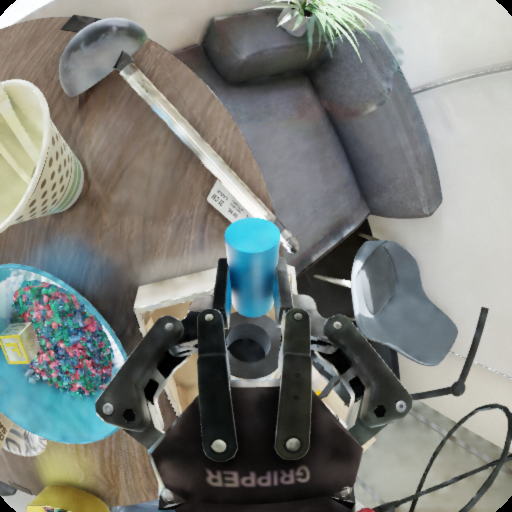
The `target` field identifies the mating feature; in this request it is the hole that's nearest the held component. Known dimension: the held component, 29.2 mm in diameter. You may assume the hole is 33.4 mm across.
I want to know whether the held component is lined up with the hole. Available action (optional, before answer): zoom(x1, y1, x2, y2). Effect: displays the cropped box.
zoom(160, 160, 390, 390)
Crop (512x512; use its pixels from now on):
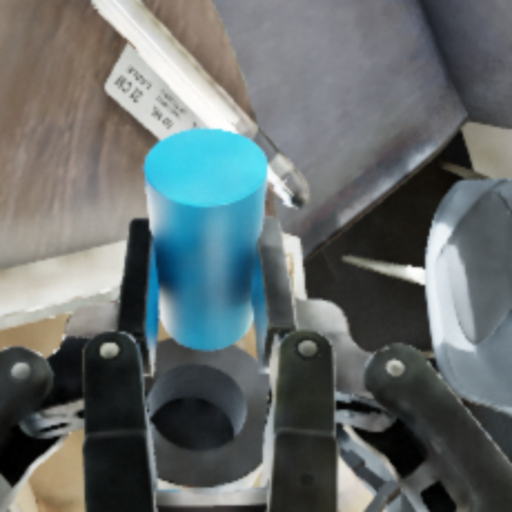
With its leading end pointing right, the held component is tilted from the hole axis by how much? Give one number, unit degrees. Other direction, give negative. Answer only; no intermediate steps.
6.4
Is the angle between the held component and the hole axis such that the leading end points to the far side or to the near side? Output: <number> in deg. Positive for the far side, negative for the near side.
2.0
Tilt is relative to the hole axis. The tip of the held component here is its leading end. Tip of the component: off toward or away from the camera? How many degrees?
Away, 2.0°
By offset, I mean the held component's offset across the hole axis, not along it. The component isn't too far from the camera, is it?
Yes, it is.
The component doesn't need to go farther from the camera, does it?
No, it doesn't.
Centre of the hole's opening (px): (197, 405)
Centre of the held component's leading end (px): (207, 312)
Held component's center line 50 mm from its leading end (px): (206, 193)
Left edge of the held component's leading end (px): (161, 305)
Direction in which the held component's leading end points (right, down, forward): [0.00, 0.72, 0.69]
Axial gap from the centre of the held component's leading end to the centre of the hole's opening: 0.0295 m
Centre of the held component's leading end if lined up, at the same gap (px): (207, 361)
